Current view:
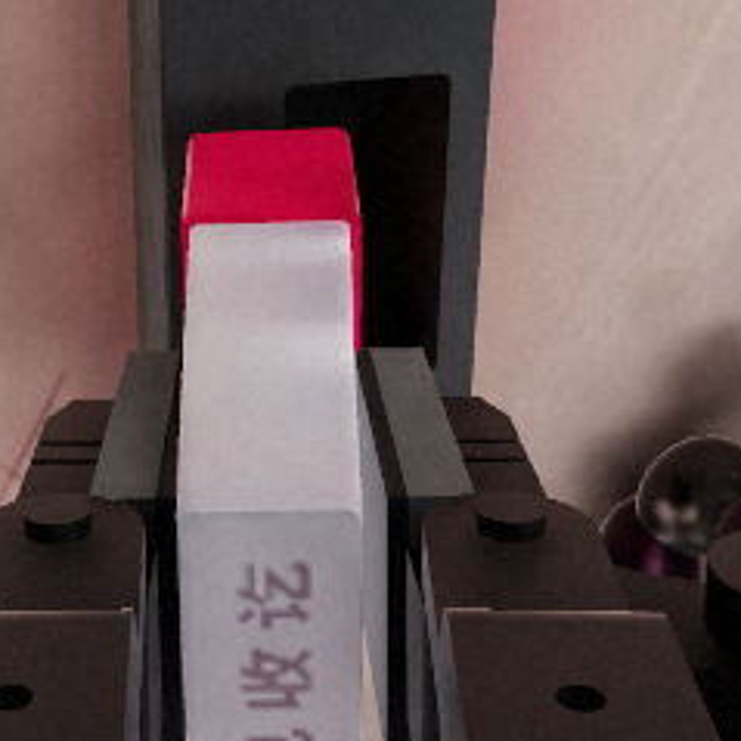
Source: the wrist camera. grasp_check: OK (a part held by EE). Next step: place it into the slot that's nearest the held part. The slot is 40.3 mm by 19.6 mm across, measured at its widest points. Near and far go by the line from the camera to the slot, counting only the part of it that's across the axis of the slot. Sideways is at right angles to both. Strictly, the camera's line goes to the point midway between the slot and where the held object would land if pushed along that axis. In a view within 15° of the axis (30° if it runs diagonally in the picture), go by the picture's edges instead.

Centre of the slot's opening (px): (363, 235)
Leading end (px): (271, 283)
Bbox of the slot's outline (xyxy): [281, 73, 451, 386]
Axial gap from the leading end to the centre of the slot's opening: 8.8 mm
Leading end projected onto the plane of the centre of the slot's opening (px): (258, 247)
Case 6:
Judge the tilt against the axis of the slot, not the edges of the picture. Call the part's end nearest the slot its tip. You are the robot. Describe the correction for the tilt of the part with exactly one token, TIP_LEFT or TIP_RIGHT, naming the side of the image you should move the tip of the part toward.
TIP_LEFT
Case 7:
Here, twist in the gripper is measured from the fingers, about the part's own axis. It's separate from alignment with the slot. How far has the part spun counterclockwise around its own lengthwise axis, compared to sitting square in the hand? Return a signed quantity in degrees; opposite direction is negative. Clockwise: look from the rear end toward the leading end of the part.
1
